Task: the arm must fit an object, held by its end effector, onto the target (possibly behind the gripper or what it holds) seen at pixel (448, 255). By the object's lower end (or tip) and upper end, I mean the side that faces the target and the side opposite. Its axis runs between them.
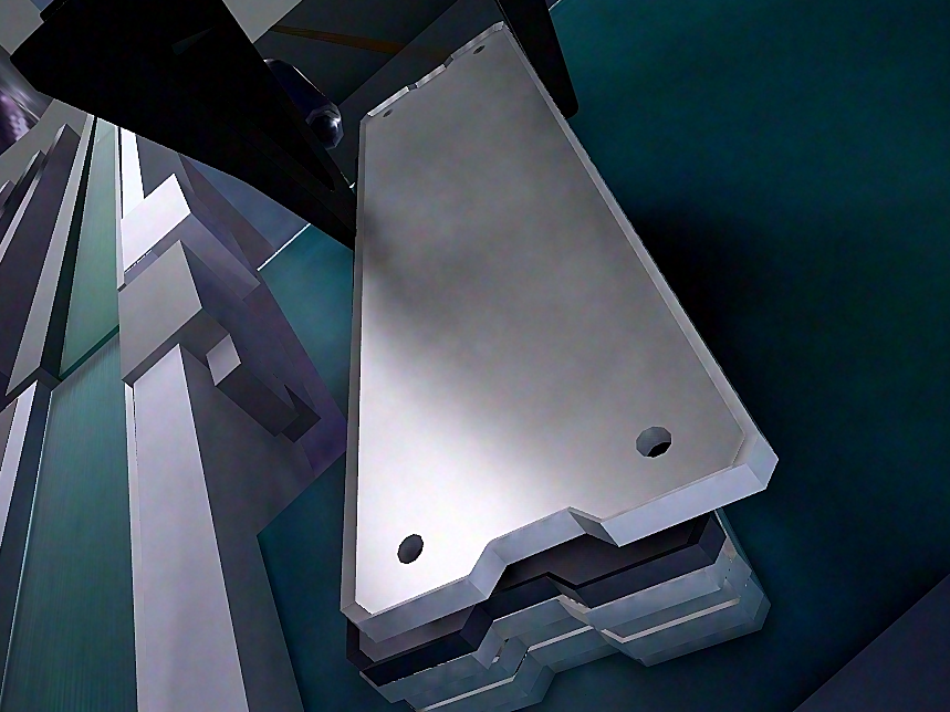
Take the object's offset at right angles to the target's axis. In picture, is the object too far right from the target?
Yes
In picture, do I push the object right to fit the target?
No
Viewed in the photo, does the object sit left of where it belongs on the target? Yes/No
No
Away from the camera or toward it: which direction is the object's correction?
Away from the camera.
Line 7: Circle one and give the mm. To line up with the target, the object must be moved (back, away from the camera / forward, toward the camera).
Back, away from the camera, 4.2 mm
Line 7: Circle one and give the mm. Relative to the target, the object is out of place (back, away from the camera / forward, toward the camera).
Forward, toward the camera, 4.2 mm
